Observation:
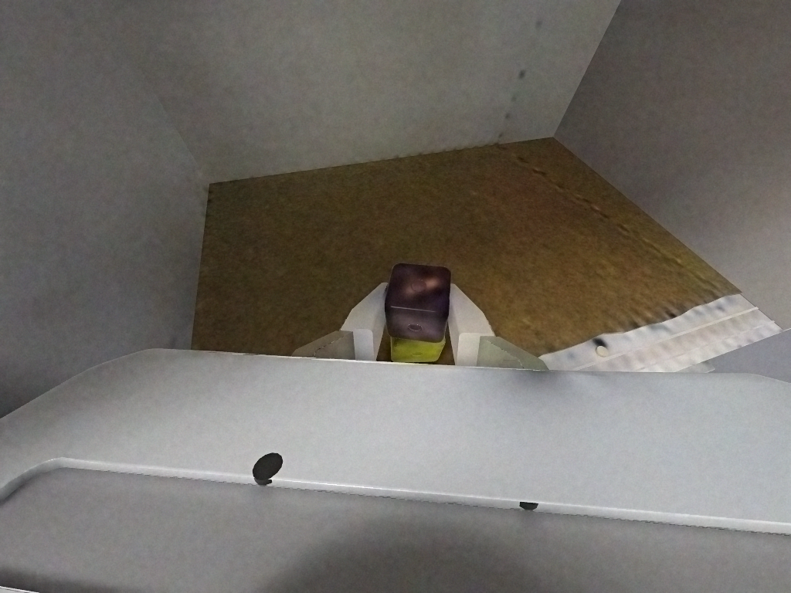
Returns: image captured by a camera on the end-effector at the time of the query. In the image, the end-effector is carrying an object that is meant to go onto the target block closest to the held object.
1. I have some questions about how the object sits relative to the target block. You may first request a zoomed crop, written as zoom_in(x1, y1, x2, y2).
zoom_in(380, 270, 480, 370)
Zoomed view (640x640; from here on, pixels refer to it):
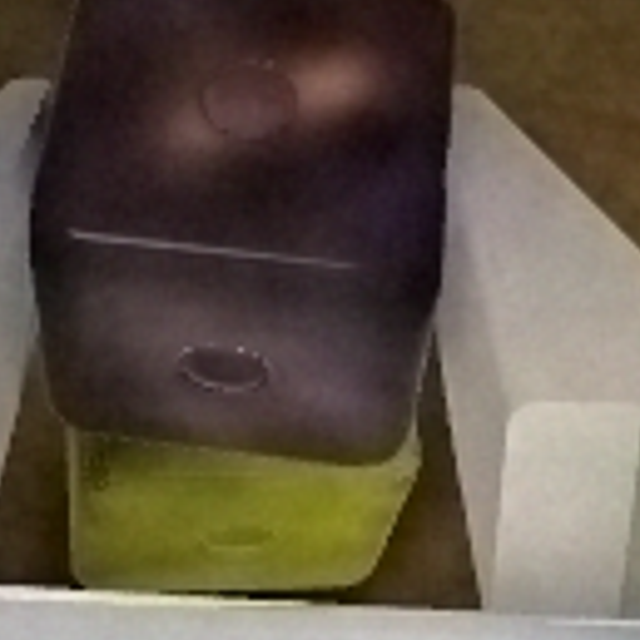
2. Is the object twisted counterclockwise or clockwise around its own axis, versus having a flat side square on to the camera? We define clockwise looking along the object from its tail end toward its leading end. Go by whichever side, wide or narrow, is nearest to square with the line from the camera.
Clockwise
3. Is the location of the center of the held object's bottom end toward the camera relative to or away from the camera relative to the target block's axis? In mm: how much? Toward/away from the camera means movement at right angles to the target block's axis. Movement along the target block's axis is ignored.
Away, 0.1 mm
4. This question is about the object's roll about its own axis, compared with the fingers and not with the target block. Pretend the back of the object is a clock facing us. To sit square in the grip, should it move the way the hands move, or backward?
It should move backward, 5°.
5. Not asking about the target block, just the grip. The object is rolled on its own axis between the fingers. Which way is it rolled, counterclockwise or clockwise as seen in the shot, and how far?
Clockwise, 5°
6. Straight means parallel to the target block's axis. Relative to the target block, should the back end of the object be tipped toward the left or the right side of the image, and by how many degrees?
Toward the right side, 4 degrees
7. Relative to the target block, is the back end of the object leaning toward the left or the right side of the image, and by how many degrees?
Toward the left side, 4 degrees
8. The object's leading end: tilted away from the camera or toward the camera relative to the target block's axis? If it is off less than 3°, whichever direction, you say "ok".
ok
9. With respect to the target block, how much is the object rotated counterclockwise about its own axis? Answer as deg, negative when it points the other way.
-12
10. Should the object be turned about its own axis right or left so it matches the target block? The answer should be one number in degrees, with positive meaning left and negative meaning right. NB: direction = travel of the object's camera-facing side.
-12
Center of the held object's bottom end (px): (242, 310)
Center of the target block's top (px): (237, 321)
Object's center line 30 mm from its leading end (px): (248, 135)
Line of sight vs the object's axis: 32°
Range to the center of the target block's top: 18.3 cm
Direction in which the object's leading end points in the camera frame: [0.05, 0.59, 0.80]
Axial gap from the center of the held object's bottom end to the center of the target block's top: 2.3 mm
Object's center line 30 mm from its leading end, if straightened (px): (271, 149)
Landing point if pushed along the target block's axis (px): (240, 320)
